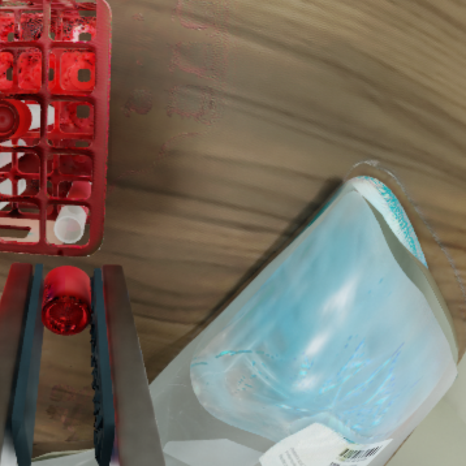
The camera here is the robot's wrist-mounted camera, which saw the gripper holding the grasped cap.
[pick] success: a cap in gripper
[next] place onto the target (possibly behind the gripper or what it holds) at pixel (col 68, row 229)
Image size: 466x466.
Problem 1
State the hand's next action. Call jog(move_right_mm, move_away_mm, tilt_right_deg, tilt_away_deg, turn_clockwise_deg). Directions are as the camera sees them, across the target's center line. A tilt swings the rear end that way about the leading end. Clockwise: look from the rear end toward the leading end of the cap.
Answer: jog(-4.3, -6.0, -6, -4, 0)
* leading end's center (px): (67, 285)
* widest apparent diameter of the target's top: 30 px
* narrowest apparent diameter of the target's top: 28 px
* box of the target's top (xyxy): [53, 215, 83, 243]
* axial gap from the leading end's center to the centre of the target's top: 30.9 mm
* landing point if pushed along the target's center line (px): (76, 246)
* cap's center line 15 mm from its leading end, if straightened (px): (61, 310)
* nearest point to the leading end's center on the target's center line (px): (57, 264)
